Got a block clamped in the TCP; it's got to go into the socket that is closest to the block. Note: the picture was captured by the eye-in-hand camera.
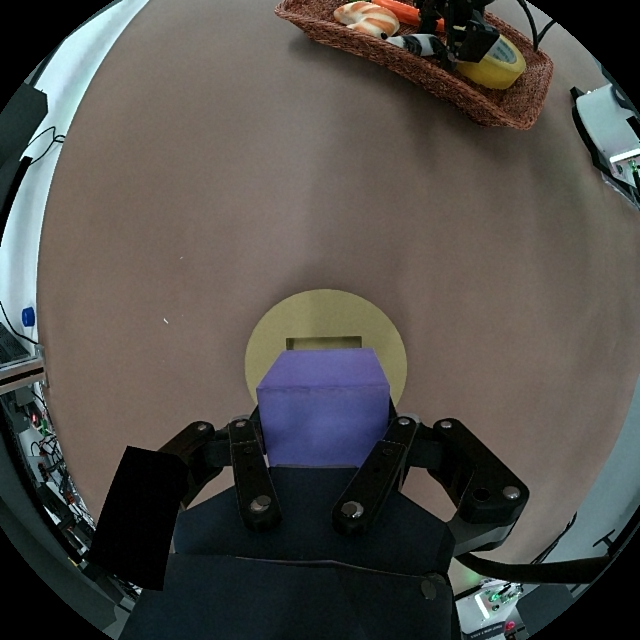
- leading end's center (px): [329, 391]
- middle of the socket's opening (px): [324, 374]
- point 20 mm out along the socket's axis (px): [323, 381]
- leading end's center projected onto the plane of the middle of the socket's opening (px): [330, 369]
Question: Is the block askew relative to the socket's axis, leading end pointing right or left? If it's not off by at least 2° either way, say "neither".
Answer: neither
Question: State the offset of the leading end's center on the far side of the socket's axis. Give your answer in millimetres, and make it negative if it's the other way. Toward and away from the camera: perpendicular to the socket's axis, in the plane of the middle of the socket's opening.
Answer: -5
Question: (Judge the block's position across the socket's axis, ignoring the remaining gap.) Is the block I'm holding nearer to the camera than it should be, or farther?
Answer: It's nearer than it should be.
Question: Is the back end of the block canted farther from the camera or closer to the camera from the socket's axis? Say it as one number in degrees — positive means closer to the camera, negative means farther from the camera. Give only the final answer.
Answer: -3
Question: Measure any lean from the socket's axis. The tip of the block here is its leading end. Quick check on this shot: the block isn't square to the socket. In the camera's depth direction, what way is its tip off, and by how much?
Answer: Toward the camera, 3°
